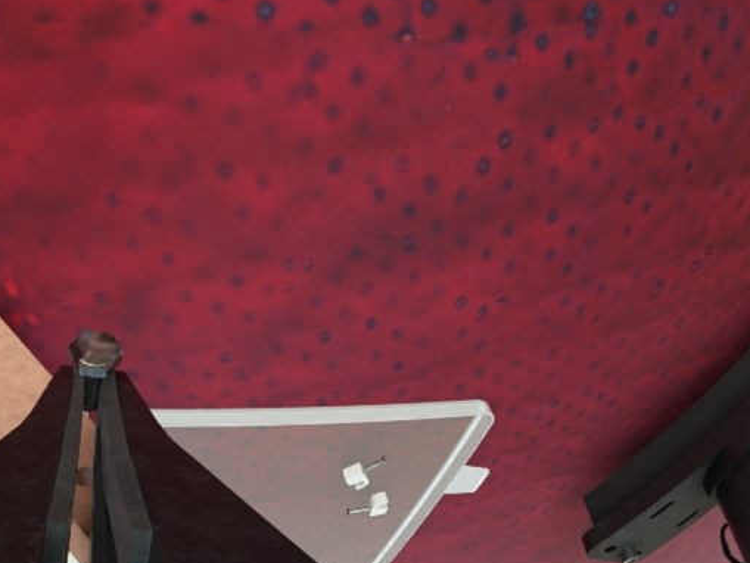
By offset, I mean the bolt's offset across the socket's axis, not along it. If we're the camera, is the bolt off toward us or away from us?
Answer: away from us
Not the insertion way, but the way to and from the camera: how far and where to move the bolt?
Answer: 2.4 mm closer to the camera
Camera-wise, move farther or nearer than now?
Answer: Nearer
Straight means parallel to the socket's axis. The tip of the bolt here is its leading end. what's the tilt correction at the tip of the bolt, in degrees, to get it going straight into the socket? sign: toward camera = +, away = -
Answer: +6°
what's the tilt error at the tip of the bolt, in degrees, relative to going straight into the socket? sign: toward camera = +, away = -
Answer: -6°
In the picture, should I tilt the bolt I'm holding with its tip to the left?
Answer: No
